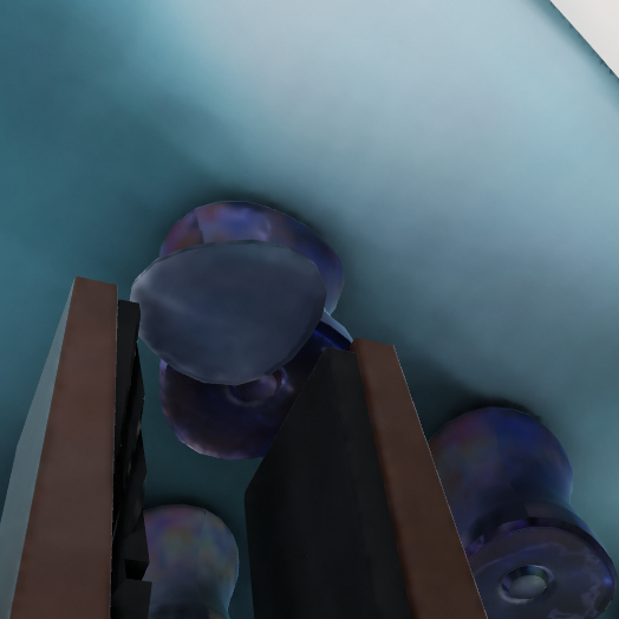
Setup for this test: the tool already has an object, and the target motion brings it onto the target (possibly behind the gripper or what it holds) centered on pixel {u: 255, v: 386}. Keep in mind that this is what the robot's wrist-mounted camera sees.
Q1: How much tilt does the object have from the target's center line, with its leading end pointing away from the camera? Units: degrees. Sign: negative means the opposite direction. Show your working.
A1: Leading end at (227, 307)
10 mm back along its center line: (235, 379)
If it were straight, that would be at (233, 370)
The difference has a component of 9.6 px further from the camera
At about 8.08 px/mm, that's 9.6 / 8.08 = 1.2 mm
Its tail end leans asin(1.2 / 10) = 7° that way, so its leading end points nearer to the camera
=> -7
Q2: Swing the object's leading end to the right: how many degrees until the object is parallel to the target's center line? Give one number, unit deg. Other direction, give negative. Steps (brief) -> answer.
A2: Leading end at (227, 307)
10 mm back along its center line: (235, 379)
If it were straight, that would be at (233, 370)
The difference has a component of 0.2 px to the right
At about 10.46 px/mm, that's 0.2 / 10.46 = 0.0 mm
Its tail end leans asin(0.0 / 10) = 0° that way
=> 0
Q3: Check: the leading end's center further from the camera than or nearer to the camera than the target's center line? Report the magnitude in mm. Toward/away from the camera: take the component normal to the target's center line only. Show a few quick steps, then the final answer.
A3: Leading end at (227, 307), target at (255, 386)
Gap along the axis ≈ 2.0 mm
Pushed straight on, it lands at (226, 296)
Its miss has a component of 92.7 px nearer to the camera
Scale that way ≈ 7.33 px/mm
Offset = 92.7 / 7.33 = 12.6 mm
=> Nearer, 12.6 mm
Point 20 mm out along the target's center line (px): (271, 524)
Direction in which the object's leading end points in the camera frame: [-0.03, -0.63, 0.78]
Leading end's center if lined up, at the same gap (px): (256, 398)
